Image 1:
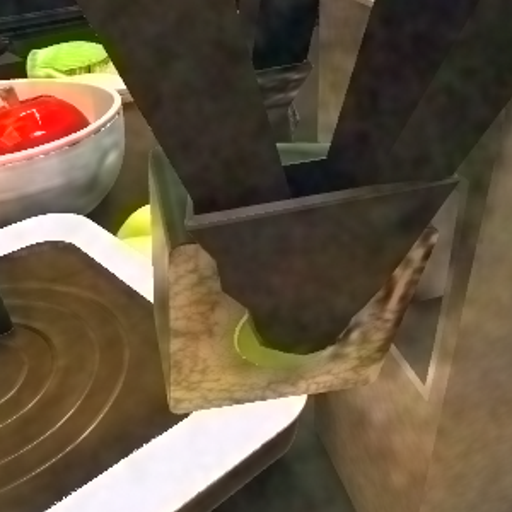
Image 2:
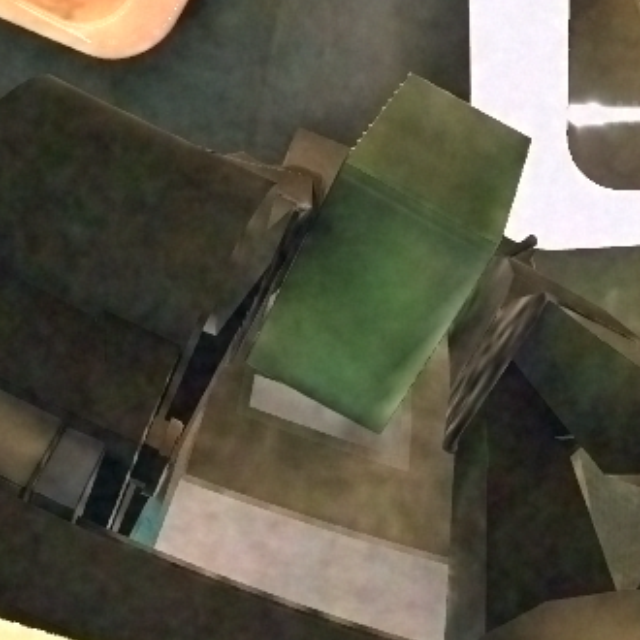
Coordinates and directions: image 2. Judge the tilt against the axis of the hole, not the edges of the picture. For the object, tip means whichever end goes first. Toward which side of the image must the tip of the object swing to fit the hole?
Right
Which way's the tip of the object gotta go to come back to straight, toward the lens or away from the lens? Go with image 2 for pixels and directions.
Toward
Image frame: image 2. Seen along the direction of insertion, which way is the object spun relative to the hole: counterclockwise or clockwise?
It's spun clockwise.
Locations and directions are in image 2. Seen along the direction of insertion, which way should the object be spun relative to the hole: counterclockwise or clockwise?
It should be spun counterclockwise.
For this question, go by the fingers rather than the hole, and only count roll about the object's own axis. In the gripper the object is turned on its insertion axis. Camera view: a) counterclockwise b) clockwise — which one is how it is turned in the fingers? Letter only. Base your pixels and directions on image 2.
b
